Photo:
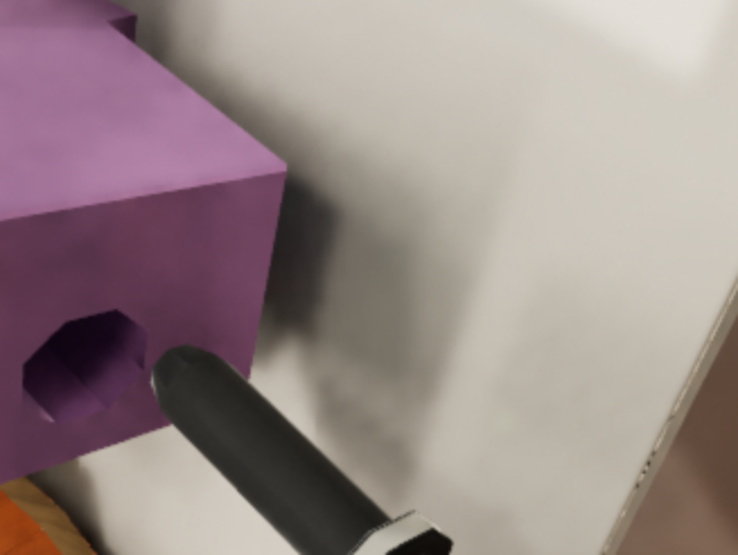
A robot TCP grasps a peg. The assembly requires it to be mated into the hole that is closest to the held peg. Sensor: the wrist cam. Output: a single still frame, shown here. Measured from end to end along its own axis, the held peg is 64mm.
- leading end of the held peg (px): [173, 364]
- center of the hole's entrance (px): [86, 367]
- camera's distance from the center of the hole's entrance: 11.7 cm
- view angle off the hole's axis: 48 degrees
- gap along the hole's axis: 9.3 mm
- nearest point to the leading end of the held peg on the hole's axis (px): [140, 423]
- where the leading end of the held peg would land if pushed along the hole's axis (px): [117, 310]
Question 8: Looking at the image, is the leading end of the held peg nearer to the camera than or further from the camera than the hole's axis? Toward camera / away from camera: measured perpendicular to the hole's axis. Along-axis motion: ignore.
nearer
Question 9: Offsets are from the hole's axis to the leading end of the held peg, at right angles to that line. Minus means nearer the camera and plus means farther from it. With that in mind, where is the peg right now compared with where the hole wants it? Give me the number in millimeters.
-3.2 mm
